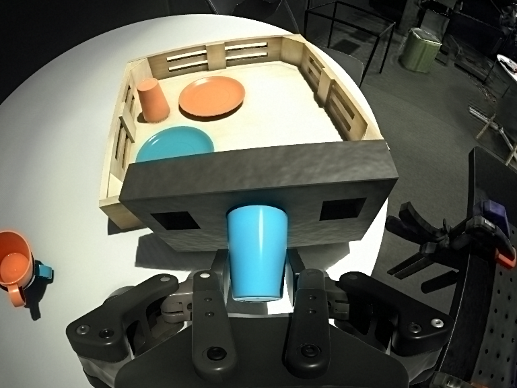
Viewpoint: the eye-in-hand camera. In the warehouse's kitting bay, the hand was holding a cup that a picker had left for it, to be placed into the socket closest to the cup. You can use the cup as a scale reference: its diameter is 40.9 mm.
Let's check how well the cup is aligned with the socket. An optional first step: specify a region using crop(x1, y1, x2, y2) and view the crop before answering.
crop(180, 140, 350, 310)
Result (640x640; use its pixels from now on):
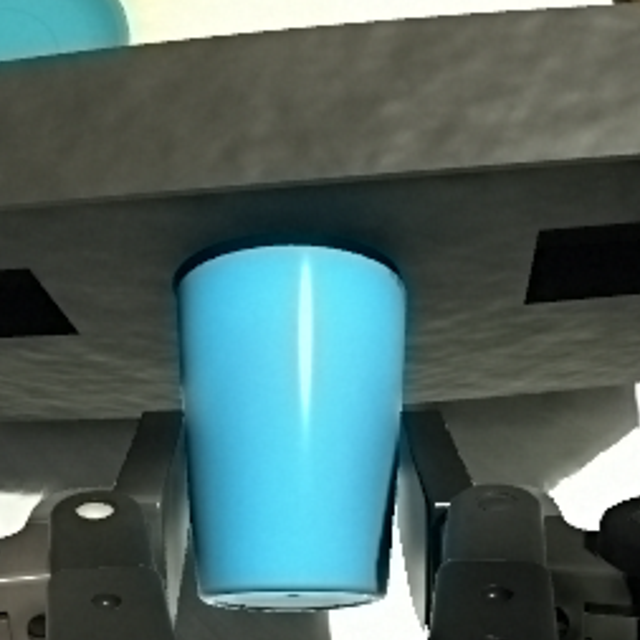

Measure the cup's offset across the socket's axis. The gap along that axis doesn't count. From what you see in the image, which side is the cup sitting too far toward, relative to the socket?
The right

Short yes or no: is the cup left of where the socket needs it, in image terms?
No

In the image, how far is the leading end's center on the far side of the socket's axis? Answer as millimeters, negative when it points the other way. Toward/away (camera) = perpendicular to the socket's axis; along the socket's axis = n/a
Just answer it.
-2.3

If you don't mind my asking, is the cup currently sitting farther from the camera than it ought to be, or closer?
closer

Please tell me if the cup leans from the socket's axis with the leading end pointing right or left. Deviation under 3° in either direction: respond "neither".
neither

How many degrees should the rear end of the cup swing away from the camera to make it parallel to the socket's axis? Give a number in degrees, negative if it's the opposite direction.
-0.9

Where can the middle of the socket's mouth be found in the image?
x=287, y=289

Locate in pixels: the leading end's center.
x=291, y=297

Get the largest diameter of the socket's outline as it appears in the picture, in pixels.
229 px

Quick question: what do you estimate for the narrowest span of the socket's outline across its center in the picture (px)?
102 px

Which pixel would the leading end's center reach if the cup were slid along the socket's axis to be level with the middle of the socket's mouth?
x=291, y=283

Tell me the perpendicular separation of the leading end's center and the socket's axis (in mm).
2.4 mm
